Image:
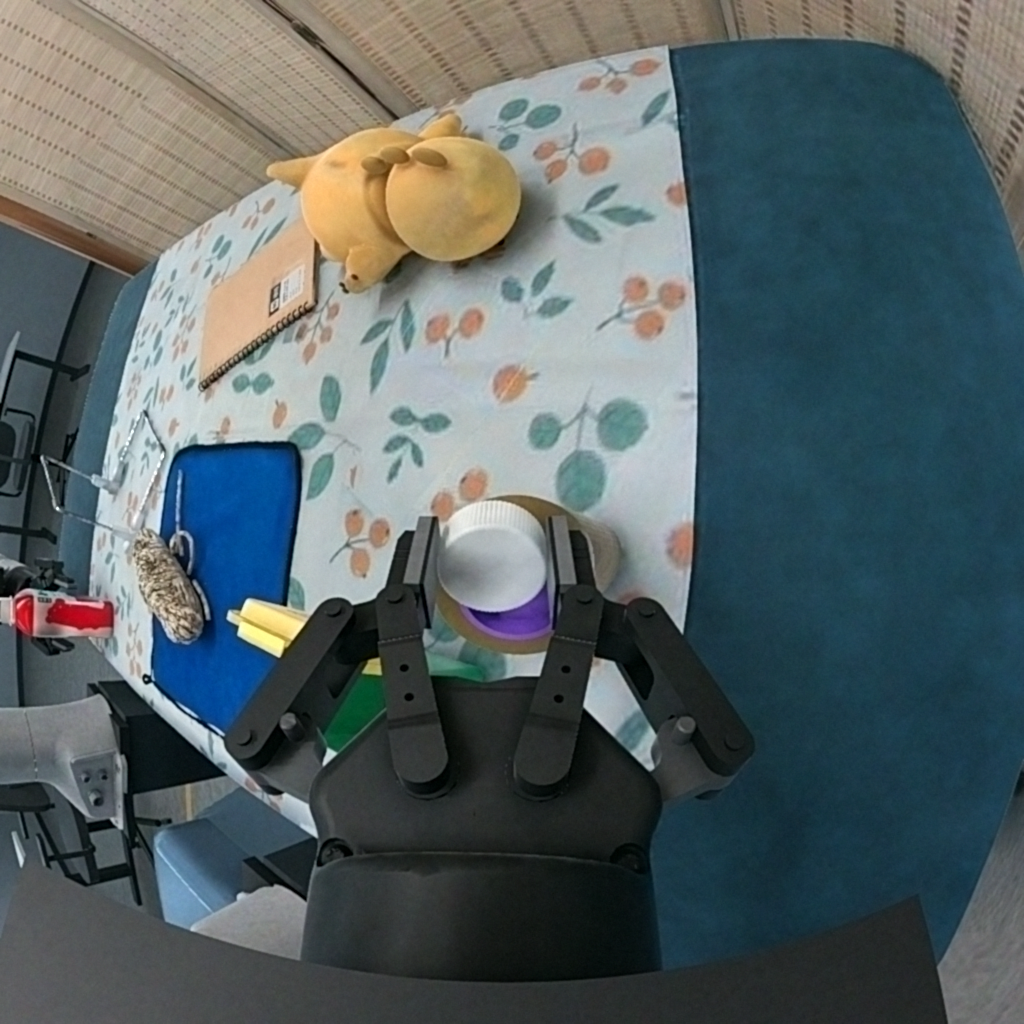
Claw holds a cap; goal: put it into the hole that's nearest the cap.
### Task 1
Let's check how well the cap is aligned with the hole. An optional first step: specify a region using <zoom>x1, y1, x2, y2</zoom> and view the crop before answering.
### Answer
<zoom>320, 410, 650, 740</zoom>
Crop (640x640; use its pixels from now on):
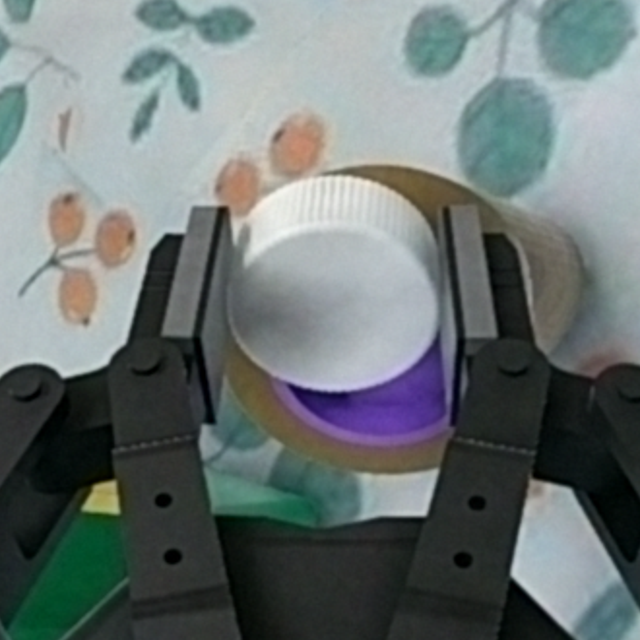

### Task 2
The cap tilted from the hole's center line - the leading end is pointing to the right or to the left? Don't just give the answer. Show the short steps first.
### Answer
Leading end at (336, 263)
10 mm back along its center line: (334, 293)
If it were straight, that would be at (329, 293)
The difference has a component of 5.5 px to the right
At about 5.24 px/mm, that's 5.5 / 5.24 = 1.0 mm
Its rear end leans asin(1.0 / 10) = 6° that way, so its leading end points to the left
So: Left

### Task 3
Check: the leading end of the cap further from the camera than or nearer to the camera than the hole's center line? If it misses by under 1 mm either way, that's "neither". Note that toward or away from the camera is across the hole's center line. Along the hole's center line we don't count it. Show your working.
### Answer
Leading end at (336, 263), hole at (374, 368)
Gap along the axis ≈ 2.5 mm
Pushed straight in, it lands at (337, 256)
Its miss has a component of 103.1 px nearer to the camera
Scale that way ≈ 3.75 px/mm
Offset = 103.1 / 3.75 = 27.5 mm
So: Nearer

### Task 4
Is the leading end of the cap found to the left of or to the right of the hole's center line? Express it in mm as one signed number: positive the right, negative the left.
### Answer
-11.8
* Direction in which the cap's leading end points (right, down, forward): [0.00, -0.53, 0.85]
